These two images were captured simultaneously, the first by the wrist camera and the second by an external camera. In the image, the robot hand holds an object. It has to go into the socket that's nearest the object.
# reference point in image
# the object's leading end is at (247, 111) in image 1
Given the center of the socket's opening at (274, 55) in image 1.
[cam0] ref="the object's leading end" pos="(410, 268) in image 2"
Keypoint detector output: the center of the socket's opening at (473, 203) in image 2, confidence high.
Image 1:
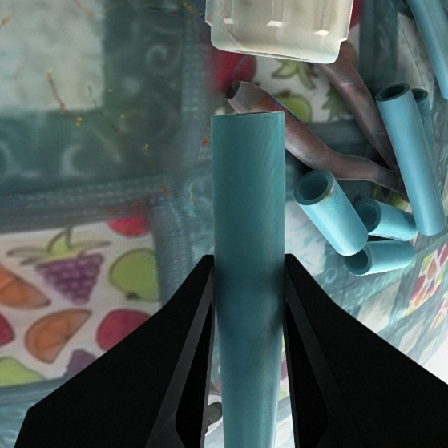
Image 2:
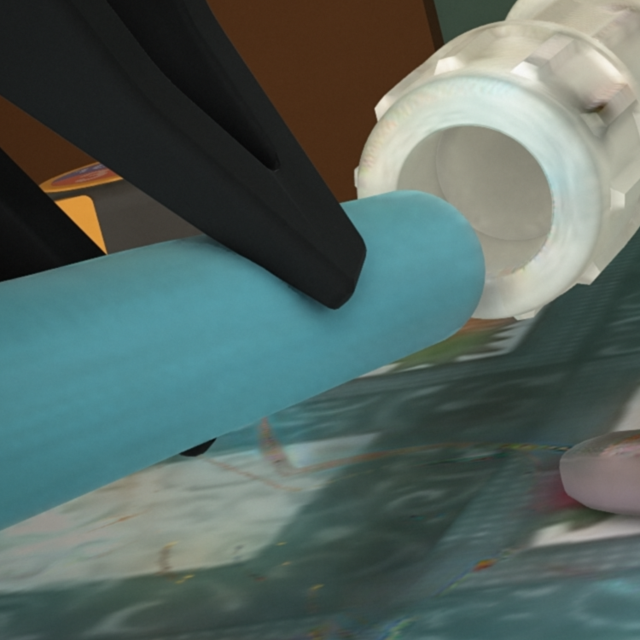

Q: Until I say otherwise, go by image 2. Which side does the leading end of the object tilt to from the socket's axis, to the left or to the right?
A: Right
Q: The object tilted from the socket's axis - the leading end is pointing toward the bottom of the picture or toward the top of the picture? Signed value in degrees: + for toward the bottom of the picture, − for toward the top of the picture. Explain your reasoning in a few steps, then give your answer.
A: Leading end at (410, 268)
50 mm back along its center line: (253, 321)
If it were straight, that would be at (262, 404)
The difference has a component of 78.6 px toward the top of the picture
At about 8.27 px/mm, that's 78.6 / 8.27 = 9.5 mm
Its rear end leans asin(9.5 / 50) = 11° that way, so its leading end points toward the bottom of the picture
Answer: 11
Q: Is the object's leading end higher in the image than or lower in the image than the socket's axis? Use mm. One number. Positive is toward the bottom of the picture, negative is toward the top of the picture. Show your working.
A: Leading end at (410, 268), socket at (473, 203)
Gap along the axis ≈ 16.5 mm
Pushed straight in, it lands at (450, 231)
Its miss has a component of 30.3 px toward the bottom of the picture
Scale that way ≈ 6.92 px/mm
Offset = 30.3 / 6.92 = 4.4 mm
Answer: 4.4
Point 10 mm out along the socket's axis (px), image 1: (269, 91)
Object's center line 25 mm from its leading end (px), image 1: (248, 198)
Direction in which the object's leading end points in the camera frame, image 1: [-0.01, -1.00, -0.08]
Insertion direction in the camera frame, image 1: [0.11, -0.97, -0.23]
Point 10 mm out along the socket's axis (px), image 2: (449, 224)
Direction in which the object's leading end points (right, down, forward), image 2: [0.35, -0.13, 0.93]
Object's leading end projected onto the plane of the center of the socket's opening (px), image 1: (254, 53)
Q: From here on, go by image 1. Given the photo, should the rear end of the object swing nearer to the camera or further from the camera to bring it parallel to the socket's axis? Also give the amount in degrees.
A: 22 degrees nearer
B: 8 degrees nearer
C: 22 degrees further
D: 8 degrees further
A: D
